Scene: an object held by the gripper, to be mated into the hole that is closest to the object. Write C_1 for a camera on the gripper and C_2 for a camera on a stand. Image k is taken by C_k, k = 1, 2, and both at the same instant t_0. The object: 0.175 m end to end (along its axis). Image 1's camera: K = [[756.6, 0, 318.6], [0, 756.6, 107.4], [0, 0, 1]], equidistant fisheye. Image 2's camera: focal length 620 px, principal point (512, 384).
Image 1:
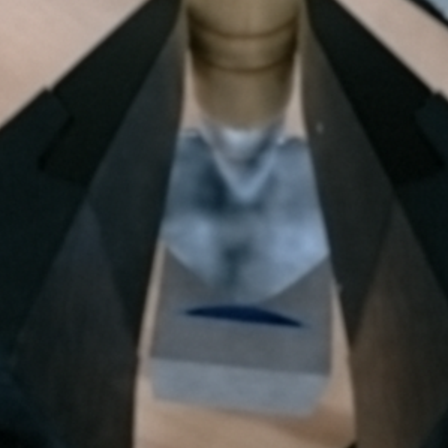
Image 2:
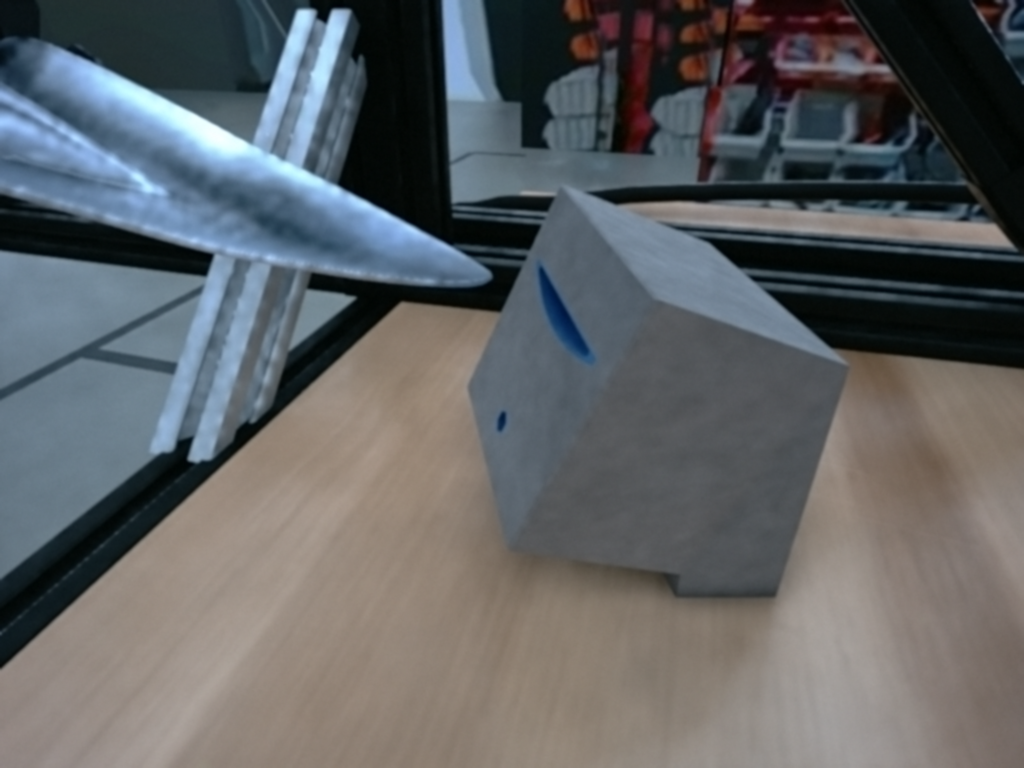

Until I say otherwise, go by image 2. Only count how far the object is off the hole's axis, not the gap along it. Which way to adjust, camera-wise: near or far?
Far.

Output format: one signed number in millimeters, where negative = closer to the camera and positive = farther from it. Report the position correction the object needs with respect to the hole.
2

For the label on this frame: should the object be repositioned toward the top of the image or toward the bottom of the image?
Bottom

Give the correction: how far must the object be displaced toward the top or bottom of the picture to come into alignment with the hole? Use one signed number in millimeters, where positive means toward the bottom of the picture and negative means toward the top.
+3 mm

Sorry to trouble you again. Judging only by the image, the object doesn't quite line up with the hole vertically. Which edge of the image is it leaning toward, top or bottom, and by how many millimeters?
Top, 3 mm

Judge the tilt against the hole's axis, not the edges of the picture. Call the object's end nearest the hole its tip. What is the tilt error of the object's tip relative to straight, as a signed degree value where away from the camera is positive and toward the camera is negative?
+5°

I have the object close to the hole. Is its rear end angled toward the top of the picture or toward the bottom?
Bottom

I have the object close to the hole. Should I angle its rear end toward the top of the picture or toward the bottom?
Top
